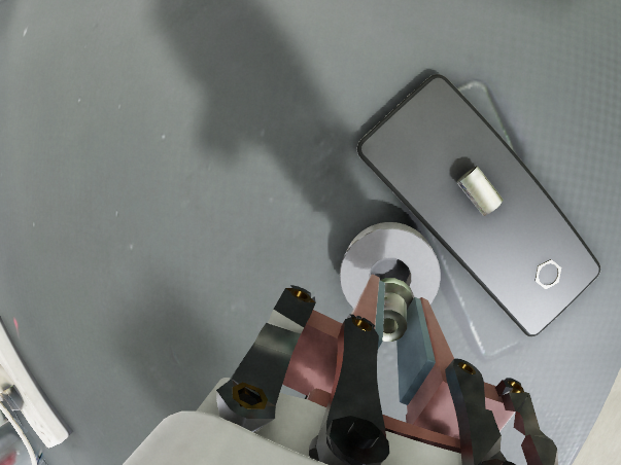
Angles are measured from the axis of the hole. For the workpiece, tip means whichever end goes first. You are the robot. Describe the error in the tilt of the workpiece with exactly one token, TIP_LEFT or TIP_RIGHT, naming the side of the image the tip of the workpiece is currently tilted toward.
TIP_RIGHT

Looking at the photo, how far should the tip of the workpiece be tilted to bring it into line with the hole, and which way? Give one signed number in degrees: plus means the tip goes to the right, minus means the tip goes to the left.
-3.0°

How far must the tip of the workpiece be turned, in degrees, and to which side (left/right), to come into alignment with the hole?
3.0 degrees, left

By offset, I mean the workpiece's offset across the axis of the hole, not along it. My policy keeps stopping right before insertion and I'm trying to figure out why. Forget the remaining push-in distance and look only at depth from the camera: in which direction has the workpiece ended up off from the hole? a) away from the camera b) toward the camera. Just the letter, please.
a

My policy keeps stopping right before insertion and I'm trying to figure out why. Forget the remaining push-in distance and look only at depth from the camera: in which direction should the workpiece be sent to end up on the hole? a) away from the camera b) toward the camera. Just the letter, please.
b

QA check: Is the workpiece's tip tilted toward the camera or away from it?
The tip is tilted 3.0° toward the camera.

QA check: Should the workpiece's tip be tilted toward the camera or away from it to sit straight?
The tip should be tilted 3.0° away from the camera.

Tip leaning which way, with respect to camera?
Toward the camera.
